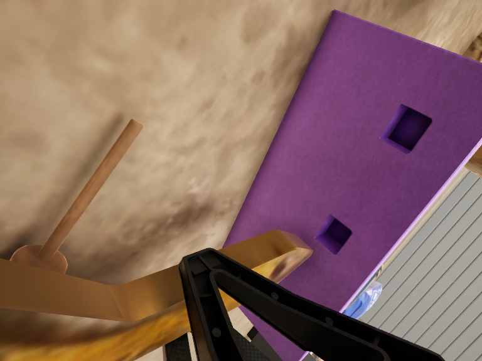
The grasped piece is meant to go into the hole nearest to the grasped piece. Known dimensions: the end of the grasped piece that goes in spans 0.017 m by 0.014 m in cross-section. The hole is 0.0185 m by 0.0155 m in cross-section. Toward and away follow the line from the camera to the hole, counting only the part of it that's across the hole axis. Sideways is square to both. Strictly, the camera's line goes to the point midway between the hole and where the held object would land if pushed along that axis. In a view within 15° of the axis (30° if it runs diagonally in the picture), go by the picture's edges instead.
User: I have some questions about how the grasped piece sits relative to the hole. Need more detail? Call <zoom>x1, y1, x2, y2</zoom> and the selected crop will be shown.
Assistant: <zoom>260, 150, 400, 290</zoom>
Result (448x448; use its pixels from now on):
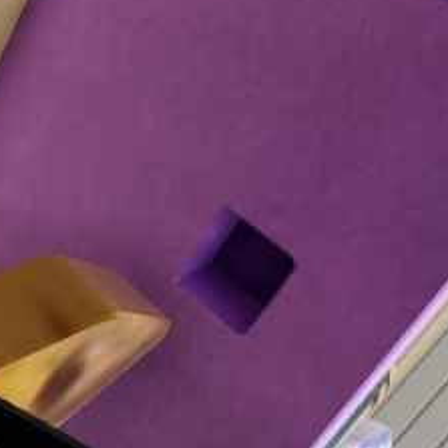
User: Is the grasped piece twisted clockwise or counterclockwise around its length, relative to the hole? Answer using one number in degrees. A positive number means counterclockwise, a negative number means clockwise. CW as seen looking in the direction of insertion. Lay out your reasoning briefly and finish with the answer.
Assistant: Across its leading end, its midline runs from (115, 275) to (173, 328)
Matched to the hole, that would run from (116, 274) to (172, 328)
So it's rolled about 1° counterclockwise
Answer: 1
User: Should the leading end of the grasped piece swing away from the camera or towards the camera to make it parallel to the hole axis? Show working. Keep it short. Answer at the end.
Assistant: If it were straight, the grasped piece would be seen about 35° from end-on
It's seen about 40° from end-on
Its tail end leans 40 - 35 = 5° away from the camera, so its leading end points towards the camera
Answer: Away
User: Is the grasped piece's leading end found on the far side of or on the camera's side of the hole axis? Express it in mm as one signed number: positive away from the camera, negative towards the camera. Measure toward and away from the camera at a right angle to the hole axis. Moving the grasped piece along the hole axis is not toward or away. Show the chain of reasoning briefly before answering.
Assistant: Leading end at (143, 301), hole at (234, 271)
Gap along the axis ≈ 13.2 mm
Pushed straight in, it lands at (180, 282)
Its miss has a component of 51.1 px away from the camera
Scale that way ≈ 4.78 px/mm
Offset = 51.1 / 4.78 = 10.7 mm
Answer: 10.7
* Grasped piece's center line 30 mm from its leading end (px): (28, 354)
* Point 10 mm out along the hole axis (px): (207, 286)
